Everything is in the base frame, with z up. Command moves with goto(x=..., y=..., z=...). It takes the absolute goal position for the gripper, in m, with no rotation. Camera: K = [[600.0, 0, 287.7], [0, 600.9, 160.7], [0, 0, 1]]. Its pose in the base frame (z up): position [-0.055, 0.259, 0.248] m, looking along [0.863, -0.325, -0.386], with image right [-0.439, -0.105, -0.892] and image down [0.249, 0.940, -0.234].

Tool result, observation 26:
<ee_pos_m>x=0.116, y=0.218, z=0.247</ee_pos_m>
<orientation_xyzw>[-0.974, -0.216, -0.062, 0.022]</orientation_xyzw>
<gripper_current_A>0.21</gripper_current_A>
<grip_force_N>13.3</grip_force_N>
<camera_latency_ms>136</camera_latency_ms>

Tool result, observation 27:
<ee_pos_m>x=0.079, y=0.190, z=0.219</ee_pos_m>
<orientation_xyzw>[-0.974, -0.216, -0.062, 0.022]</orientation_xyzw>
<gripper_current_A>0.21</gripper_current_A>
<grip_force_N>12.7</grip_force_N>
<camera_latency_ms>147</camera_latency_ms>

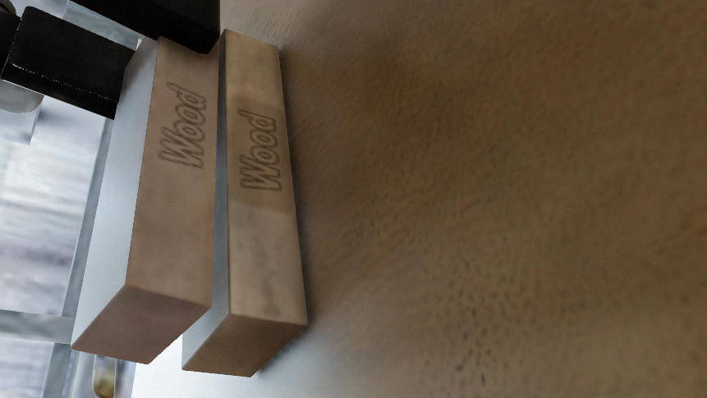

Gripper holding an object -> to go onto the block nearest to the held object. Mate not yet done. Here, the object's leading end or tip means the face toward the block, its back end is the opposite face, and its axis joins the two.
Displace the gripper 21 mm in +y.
goto(x=0.079, y=0.211, z=0.219)

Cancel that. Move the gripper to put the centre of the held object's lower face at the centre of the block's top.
goto(x=0.079, y=0.190, z=0.216)

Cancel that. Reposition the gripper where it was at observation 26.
goto(x=0.116, y=0.218, z=0.247)

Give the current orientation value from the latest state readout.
[-0.974, -0.216, -0.062, 0.022]
